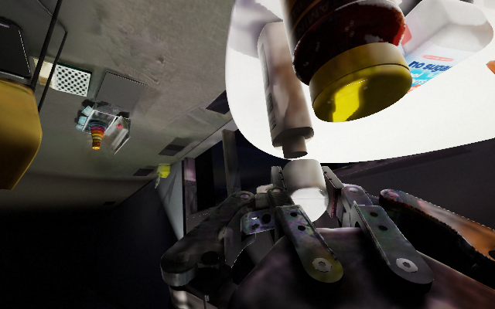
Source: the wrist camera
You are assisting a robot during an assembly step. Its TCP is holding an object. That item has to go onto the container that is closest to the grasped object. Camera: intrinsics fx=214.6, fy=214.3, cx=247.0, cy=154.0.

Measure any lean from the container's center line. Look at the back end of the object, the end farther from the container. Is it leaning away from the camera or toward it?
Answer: Toward it
